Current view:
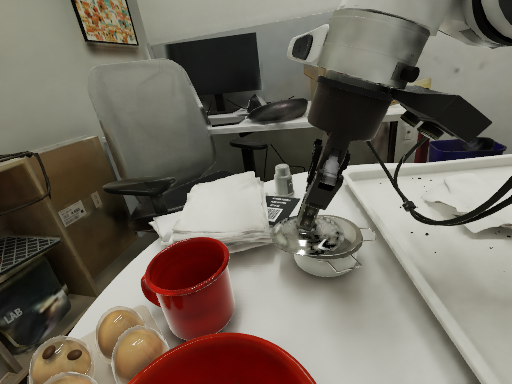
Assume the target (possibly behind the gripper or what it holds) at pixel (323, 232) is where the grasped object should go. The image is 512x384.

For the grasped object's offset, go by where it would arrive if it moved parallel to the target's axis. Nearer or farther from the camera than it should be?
nearer
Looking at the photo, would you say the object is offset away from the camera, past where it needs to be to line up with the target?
No
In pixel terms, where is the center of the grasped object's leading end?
[306, 232]
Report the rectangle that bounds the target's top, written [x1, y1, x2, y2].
[288, 214, 362, 254]
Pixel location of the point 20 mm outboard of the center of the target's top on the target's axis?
[323, 219]
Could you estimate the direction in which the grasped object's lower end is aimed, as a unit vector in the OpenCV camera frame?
[0.11, 0.90, 0.41]
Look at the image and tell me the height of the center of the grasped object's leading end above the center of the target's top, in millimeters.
10.6
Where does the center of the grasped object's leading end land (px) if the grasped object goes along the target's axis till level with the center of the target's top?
[307, 239]
